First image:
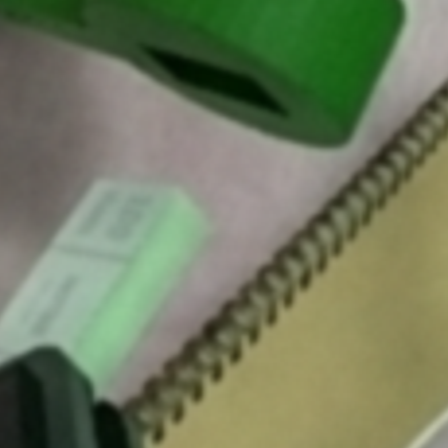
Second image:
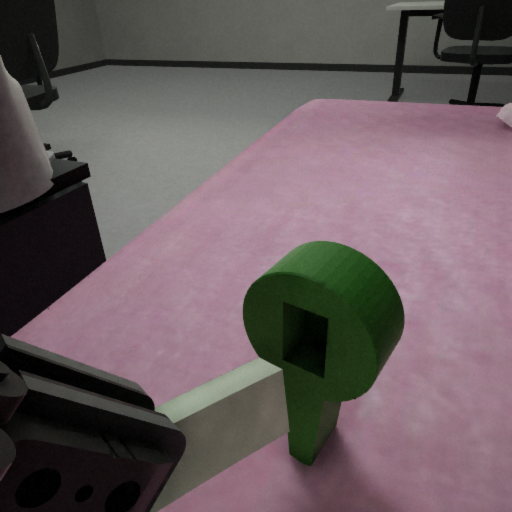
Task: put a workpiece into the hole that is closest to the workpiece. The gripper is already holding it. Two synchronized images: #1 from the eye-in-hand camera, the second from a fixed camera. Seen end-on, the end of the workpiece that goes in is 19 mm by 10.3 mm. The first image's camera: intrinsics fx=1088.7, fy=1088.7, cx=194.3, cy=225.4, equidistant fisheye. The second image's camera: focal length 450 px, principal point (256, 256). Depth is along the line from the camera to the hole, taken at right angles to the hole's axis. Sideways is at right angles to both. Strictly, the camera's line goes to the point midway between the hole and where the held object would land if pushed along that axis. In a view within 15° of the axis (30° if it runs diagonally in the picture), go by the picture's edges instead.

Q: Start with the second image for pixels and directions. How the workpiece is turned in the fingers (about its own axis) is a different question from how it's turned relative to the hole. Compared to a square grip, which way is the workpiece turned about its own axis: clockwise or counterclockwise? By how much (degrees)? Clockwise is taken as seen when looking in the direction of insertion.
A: 6.3° counterclockwise

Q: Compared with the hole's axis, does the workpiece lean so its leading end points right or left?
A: Right

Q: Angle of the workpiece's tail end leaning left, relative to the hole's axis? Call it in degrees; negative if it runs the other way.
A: 17.5

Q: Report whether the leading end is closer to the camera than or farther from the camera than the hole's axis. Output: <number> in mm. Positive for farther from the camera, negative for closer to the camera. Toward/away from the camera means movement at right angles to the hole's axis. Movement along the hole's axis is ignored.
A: 0.4

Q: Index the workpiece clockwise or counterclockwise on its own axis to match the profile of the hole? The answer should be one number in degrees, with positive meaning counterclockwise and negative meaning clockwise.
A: -14.2

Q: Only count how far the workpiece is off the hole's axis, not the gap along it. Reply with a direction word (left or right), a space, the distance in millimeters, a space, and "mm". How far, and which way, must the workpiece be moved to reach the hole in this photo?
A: left 3.3 mm

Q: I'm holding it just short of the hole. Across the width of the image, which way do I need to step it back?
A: To the left.

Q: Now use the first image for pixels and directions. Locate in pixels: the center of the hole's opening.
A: (213, 79)

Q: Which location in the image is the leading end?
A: (153, 202)

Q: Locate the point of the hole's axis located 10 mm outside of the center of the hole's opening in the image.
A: (185, 135)

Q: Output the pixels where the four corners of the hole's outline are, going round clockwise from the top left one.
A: (133, 41), (253, 77), (294, 119), (178, 81)

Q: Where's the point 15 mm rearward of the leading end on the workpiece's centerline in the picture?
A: (104, 279)

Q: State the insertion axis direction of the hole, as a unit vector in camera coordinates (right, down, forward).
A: [0.44, -0.89, 0.10]

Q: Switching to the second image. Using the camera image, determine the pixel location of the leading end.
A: (274, 394)

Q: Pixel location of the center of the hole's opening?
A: (303, 340)

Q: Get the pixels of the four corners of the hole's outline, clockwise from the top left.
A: (282, 301), (328, 318), (324, 378), (282, 359)

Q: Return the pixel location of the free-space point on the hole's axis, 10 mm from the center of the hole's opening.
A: (286, 360)

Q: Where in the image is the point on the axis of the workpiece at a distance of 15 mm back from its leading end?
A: (229, 419)

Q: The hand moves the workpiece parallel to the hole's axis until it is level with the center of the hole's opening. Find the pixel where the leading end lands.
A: (311, 348)

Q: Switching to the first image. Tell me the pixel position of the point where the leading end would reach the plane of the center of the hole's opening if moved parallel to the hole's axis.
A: (212, 84)

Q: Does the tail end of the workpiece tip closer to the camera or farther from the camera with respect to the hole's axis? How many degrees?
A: 16.8° closer

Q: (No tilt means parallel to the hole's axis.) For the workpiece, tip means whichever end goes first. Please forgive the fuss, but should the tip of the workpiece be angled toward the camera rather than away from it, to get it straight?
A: Yes
